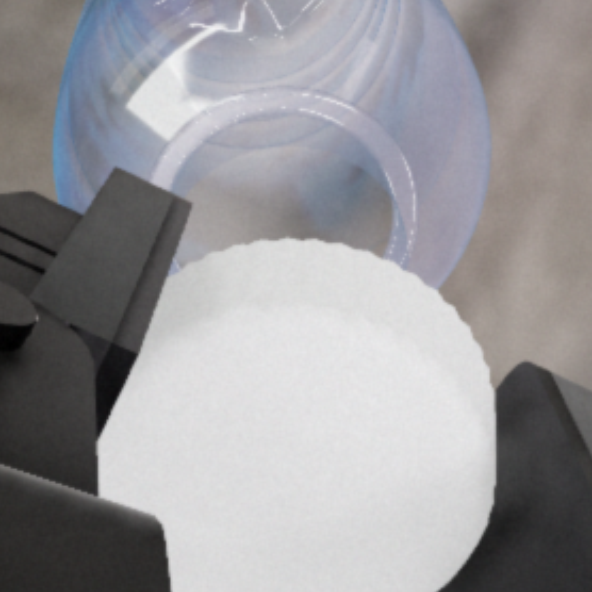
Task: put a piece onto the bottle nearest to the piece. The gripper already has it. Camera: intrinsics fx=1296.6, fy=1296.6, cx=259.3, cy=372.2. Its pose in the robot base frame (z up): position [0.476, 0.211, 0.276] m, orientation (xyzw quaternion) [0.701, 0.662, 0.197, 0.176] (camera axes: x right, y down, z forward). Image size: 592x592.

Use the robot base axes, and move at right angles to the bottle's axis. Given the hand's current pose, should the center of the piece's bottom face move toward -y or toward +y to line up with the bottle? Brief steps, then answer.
Move to the right ≈ 0.5 mm, along [-0.08, 1.00, 0.00]
Move away from the viewer ≈ 1.8 mm, along [1.00, 0.08, 0.00]
y: 0.5 × 1.0 + 1.8 × 0.08 = 0.6 mm
Answer: +y

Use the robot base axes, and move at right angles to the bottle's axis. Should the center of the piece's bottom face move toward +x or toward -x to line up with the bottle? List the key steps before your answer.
Move to the right ≈ 0.5 mm, along [-0.08, 1.00, 0.00]
Move away from the viewer ≈ 1.8 mm, along [1.00, 0.08, 0.00]
x: 0.5 × -0.08 + 1.8 × 1.0 = 1.8 mm
Answer: +x

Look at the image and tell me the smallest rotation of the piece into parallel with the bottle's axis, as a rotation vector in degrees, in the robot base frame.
[-9, -2, 0]

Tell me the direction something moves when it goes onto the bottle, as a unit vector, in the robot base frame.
[0.00, 0.00, -1.00]

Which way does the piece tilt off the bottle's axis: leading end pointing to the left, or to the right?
right

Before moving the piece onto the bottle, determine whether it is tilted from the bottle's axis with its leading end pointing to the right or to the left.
right

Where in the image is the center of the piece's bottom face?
[299, 409]

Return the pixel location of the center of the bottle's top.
[280, 224]

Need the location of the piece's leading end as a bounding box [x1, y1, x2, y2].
[110, 237, 494, 556]

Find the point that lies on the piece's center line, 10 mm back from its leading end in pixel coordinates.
[287, 482]

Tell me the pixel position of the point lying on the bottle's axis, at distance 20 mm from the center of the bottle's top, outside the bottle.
[292, 309]

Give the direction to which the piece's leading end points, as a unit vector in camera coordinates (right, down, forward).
[0.12, -0.53, 0.84]

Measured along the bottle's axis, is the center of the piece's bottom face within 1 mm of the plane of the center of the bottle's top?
no

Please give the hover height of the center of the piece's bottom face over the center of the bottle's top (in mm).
41.0 mm

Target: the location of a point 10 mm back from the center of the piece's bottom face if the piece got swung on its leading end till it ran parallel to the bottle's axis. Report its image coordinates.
[309, 479]

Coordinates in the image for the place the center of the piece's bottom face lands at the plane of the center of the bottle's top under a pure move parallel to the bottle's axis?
[273, 209]
